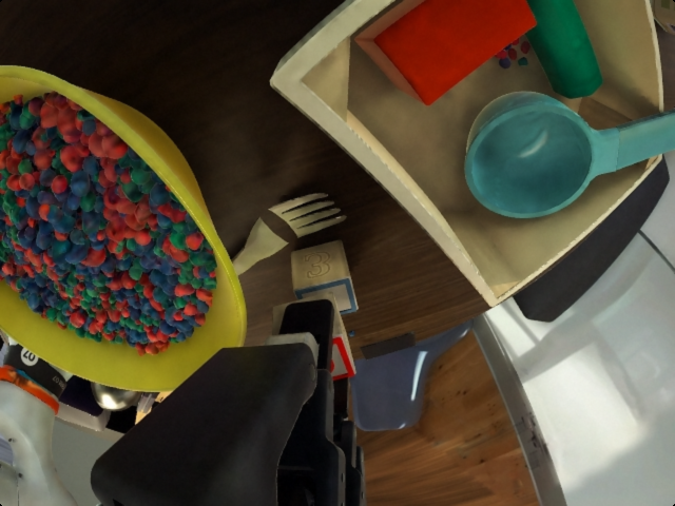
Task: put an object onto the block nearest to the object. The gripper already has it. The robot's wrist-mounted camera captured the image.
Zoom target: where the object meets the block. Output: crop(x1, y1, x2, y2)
crop(210, 230, 390, 410)
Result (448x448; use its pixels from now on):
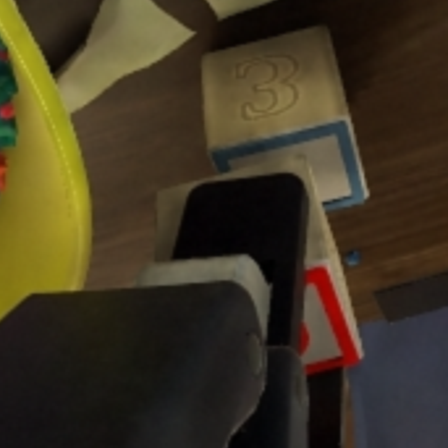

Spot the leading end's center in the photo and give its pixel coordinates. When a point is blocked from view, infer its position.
(251, 223)

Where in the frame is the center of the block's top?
(293, 180)

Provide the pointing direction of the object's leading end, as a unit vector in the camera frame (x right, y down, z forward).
[-0.15, -0.50, 0.85]

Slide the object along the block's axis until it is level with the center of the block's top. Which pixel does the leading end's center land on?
(247, 185)

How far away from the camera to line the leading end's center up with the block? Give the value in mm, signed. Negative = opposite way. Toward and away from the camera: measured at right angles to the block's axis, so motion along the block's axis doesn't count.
0.5

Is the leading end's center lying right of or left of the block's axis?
Left

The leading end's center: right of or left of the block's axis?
Left

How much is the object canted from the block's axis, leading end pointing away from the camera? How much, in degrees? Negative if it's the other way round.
12

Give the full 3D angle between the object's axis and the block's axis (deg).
12 degrees

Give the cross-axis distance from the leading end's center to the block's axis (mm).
9.8 mm
